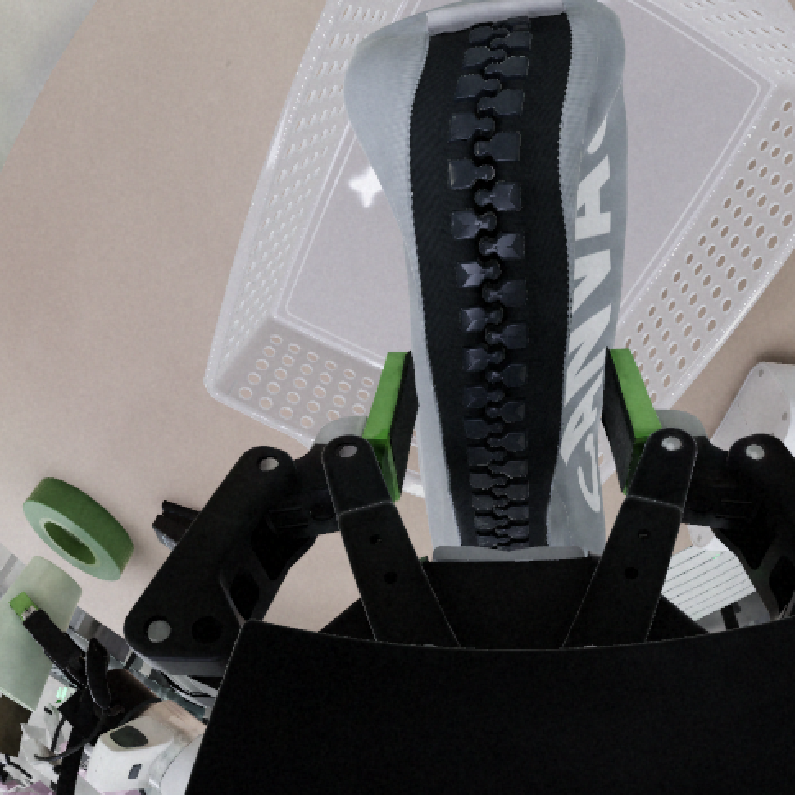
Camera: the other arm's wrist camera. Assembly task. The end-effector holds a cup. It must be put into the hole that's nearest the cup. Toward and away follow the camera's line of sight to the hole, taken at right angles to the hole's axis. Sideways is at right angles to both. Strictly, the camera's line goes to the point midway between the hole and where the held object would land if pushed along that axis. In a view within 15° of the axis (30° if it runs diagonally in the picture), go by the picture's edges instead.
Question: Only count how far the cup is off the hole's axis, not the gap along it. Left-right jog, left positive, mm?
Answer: 7.0 mm

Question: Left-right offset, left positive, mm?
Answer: -7.0 mm
